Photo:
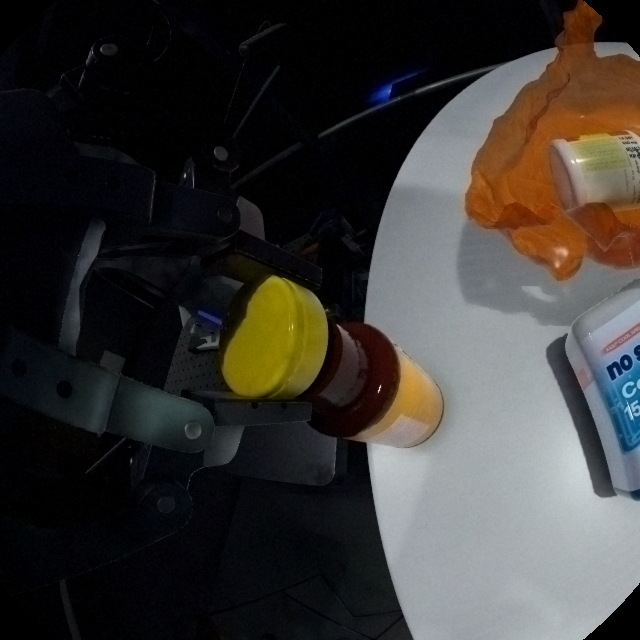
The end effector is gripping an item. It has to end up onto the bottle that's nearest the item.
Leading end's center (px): (283, 341)
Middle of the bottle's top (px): (303, 357)
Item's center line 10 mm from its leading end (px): (260, 336)
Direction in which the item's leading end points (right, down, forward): [0.64, 0.20, 0.74]
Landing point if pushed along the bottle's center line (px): (298, 350)
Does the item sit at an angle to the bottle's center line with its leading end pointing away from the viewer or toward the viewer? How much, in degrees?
Away, 4°
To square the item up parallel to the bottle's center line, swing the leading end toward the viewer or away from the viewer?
Toward
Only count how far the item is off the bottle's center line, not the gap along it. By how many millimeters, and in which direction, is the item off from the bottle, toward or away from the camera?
4.3 mm away from the camera
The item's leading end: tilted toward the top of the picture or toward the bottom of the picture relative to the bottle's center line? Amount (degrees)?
Up, 13°
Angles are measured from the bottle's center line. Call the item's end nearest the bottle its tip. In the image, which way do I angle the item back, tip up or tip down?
Tip down
